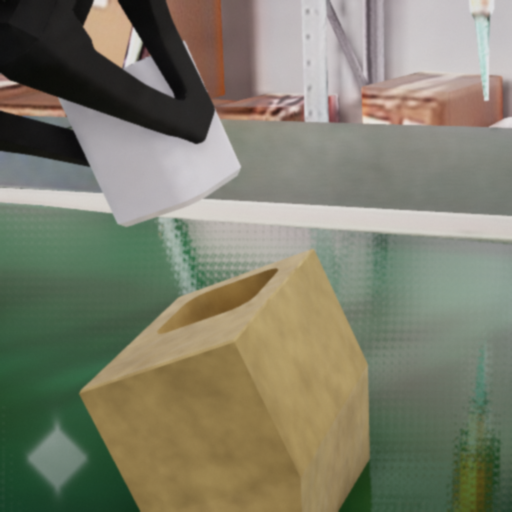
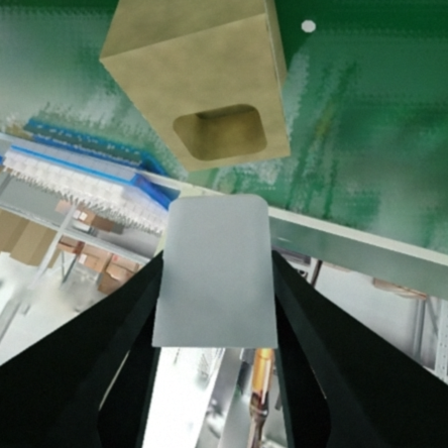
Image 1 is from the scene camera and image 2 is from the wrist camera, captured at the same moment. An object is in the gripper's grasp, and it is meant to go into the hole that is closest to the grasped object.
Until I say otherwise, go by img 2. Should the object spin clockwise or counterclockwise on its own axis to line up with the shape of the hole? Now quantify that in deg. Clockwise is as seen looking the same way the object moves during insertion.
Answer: counterclockwise, 9°

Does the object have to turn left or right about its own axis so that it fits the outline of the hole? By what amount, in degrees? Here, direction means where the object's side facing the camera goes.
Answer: left, 9°

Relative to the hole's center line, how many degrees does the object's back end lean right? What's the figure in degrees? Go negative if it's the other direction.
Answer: -1

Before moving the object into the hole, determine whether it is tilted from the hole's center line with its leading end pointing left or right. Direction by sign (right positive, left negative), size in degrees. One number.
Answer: +1

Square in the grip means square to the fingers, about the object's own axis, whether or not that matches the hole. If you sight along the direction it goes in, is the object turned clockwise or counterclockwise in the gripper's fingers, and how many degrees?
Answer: Counterclockwise, 8 degrees

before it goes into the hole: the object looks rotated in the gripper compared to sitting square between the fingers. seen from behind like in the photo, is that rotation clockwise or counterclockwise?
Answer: counterclockwise

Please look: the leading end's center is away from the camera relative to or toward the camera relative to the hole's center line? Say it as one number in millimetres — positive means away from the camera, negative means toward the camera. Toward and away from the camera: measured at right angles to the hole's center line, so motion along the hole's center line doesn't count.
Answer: +5.0

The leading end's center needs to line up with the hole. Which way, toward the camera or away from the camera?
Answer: toward

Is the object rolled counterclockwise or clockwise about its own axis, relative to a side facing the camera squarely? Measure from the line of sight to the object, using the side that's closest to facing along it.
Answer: counterclockwise
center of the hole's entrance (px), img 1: [218, 300]
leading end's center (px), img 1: [181, 200]
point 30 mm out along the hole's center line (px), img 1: [179, 220]
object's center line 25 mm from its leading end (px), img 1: [150, 131]
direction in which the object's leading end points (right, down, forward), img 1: [0.40, 0.90, 0.19]
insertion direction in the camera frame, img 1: [0.42, 0.89, 0.18]
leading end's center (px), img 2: [221, 211]
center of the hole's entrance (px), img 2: [222, 136]
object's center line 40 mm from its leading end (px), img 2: [219, 321]
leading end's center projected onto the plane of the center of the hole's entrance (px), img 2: [221, 142]
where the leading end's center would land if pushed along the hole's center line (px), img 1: [227, 293]
